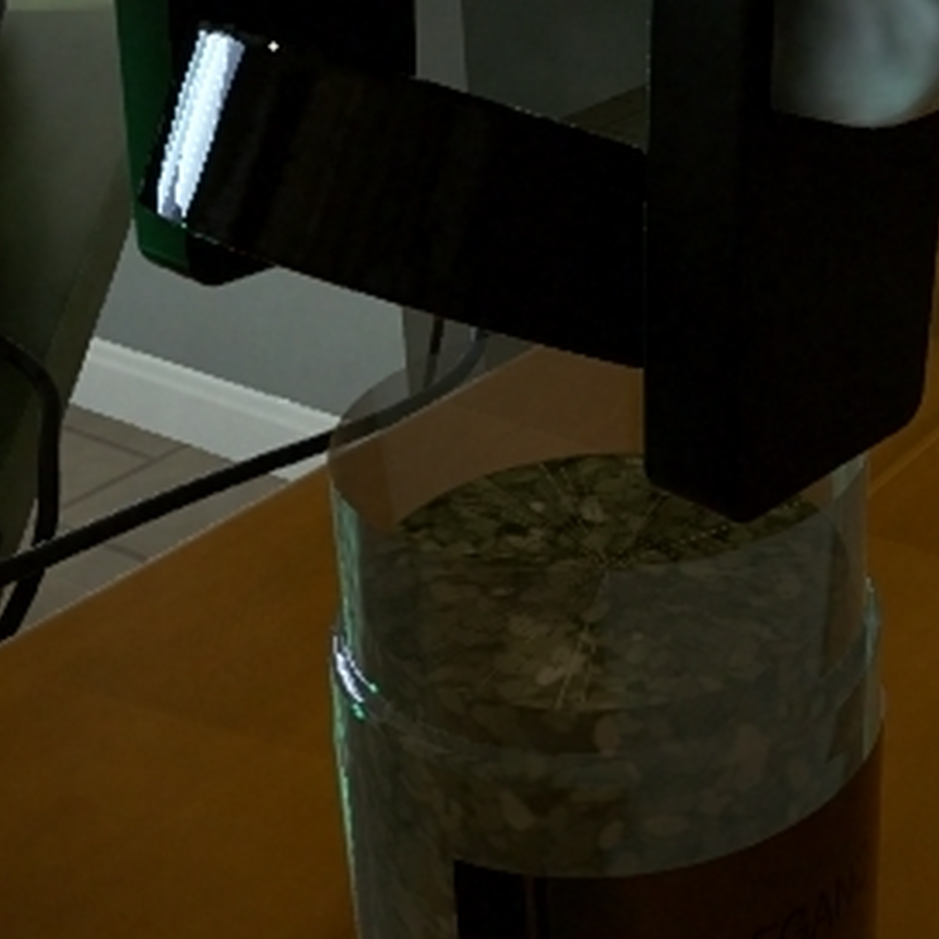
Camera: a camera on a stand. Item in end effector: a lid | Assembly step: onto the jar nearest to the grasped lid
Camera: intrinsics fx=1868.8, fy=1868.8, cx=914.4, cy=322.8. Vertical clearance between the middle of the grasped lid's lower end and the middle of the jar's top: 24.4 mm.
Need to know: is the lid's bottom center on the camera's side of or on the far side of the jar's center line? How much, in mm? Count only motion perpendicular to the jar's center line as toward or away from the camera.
camera's side, 3 mm

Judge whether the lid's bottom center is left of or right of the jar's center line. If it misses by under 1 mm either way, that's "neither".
left

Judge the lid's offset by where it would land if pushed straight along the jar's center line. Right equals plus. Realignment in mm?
8 mm

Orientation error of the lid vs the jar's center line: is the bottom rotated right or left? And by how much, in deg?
left, 19°

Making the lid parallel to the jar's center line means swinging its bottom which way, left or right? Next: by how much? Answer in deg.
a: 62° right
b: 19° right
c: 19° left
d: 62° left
b

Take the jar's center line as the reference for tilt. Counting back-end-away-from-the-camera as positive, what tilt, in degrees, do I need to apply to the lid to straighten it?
-19 degrees

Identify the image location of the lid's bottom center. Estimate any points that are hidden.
[477, 294]

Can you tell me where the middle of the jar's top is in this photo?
[609, 566]

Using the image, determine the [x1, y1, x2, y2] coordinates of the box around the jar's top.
[357, 451, 851, 711]

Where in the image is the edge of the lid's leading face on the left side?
[142, 197]

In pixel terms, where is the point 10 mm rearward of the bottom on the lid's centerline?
[519, 155]

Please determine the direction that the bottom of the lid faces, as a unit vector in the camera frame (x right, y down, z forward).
[-0.29, 0.96, 0.03]

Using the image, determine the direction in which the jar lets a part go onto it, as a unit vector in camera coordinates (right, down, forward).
[-0.03, 0.91, 0.41]

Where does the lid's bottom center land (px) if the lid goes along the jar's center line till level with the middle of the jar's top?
[497, 595]

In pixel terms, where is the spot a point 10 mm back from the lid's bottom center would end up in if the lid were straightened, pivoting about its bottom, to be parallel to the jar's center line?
[468, 157]
